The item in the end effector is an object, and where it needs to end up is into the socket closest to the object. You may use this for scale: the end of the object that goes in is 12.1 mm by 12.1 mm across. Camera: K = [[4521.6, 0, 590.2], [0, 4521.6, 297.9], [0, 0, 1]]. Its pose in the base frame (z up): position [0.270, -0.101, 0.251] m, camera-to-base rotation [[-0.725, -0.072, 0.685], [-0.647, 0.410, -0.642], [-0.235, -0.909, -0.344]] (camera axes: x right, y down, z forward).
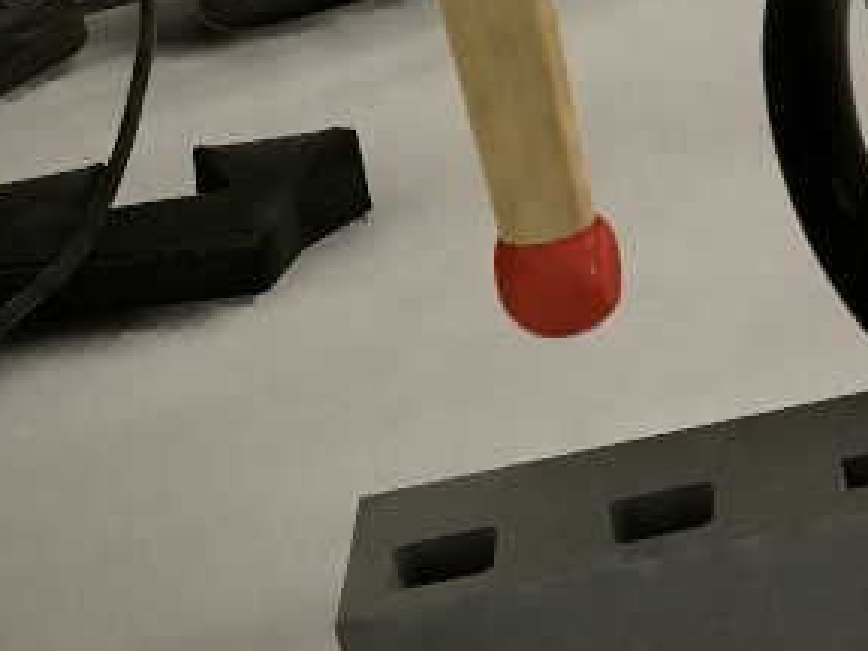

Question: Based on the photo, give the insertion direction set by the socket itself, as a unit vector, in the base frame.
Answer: [0.00, 0.00, -1.00]
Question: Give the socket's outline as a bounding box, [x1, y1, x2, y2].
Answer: [603, 479, 714, 547]
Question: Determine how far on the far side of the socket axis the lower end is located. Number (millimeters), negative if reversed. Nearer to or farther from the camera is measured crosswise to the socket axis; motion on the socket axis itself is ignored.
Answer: -6.4
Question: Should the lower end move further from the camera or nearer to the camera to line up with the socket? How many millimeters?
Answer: further, 6.4 mm
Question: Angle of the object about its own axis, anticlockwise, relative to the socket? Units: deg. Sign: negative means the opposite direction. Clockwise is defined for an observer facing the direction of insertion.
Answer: -11
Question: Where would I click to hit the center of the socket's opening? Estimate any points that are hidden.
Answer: (659, 513)
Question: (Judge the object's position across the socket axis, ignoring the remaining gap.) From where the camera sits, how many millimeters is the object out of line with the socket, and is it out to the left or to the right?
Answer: 4.4 mm, to the left
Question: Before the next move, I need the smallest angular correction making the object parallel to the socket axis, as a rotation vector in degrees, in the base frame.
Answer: [1, 3, 0]
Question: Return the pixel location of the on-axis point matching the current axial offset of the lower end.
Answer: (603, 294)
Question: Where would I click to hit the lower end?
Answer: (570, 322)
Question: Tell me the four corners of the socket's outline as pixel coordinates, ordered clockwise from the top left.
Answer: (606, 502), (714, 479), (713, 524), (603, 547)
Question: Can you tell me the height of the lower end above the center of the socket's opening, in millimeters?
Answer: 27.8 mm
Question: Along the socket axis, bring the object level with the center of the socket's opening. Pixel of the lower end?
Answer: (628, 544)
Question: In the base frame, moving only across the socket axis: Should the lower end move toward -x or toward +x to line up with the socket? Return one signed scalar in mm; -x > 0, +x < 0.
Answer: -1.7
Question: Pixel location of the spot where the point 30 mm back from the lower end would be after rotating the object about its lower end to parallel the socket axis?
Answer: (505, 74)
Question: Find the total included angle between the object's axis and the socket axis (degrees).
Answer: 3 deg
